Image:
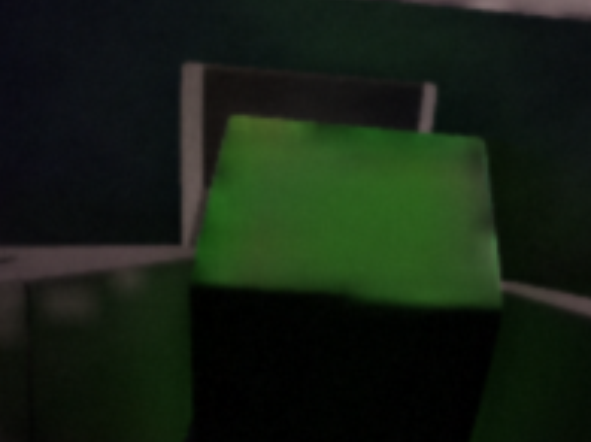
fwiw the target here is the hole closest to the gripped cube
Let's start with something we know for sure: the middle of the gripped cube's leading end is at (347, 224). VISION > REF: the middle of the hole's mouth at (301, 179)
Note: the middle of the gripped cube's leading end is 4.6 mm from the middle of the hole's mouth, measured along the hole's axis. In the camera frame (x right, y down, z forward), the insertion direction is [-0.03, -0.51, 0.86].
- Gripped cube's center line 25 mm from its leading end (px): (336, 388)
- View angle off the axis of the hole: 34°
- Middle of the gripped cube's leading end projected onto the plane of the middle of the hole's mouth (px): (348, 201)
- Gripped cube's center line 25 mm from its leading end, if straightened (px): (338, 381)
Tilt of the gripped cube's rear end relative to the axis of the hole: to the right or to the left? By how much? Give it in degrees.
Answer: 0°
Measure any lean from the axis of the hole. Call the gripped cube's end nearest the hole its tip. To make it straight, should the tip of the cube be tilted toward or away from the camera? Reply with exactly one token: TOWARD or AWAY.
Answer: AWAY
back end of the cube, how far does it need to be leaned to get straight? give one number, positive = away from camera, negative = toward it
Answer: -2°
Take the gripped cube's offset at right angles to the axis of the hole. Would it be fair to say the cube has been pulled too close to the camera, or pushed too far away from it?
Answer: pushed
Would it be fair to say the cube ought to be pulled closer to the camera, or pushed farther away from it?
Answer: pulled
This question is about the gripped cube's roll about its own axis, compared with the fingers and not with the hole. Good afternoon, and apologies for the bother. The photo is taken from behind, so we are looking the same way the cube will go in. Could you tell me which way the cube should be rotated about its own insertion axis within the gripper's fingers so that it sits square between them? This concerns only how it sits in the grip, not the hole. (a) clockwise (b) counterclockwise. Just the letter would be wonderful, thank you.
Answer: a
